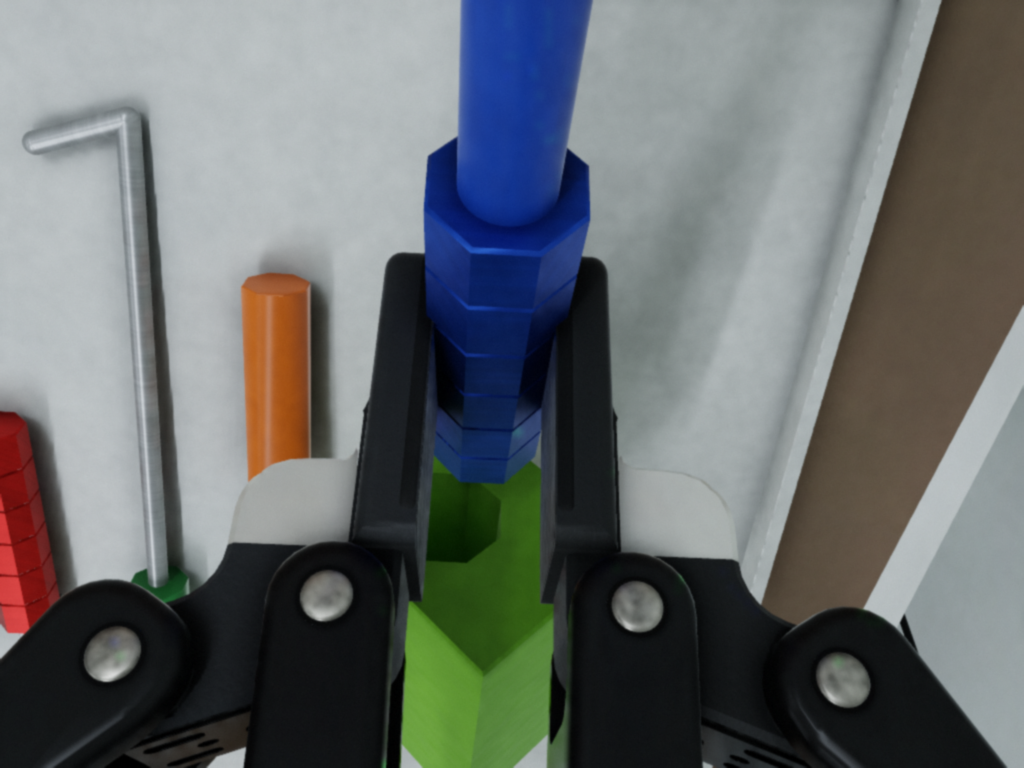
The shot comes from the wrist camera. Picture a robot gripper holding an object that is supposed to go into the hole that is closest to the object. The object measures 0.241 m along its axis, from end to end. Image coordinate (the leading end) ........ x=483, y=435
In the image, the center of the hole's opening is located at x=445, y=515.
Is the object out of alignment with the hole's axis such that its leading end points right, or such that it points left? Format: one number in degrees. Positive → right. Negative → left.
1
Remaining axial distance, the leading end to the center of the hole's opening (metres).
0.0207 m
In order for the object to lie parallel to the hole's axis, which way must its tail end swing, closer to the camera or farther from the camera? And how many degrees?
19 degrees farther
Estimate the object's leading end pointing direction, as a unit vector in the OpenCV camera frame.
[-0.07, 0.46, 0.89]
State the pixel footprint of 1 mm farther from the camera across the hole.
4.7
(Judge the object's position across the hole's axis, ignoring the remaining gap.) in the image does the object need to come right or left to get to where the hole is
left
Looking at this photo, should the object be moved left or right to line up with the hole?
It should be moved left.
